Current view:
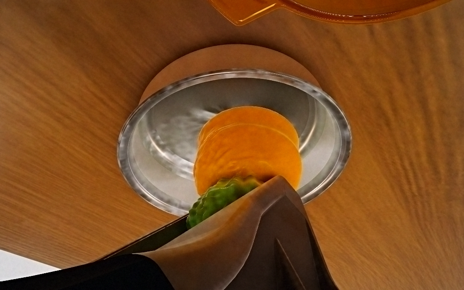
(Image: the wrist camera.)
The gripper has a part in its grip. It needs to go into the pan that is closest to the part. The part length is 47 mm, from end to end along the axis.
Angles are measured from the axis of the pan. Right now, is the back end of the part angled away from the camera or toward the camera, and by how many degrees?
Toward the camera, 6 degrees

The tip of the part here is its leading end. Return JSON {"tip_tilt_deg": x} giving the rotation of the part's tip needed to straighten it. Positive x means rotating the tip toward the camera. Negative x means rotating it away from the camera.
{"tip_tilt_deg": 6}

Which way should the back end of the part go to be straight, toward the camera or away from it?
Away from the camera, by 6°.

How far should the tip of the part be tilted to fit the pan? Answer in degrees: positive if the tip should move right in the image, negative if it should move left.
-5°

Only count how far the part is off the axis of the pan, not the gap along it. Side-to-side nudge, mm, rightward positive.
-5.5 mm

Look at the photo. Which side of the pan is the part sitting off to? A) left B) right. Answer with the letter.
B

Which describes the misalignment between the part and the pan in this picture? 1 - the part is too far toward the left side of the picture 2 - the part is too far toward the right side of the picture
2

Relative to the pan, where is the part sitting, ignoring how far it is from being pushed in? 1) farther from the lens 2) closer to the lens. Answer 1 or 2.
2

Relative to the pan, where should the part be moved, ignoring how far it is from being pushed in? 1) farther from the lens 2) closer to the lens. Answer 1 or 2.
1
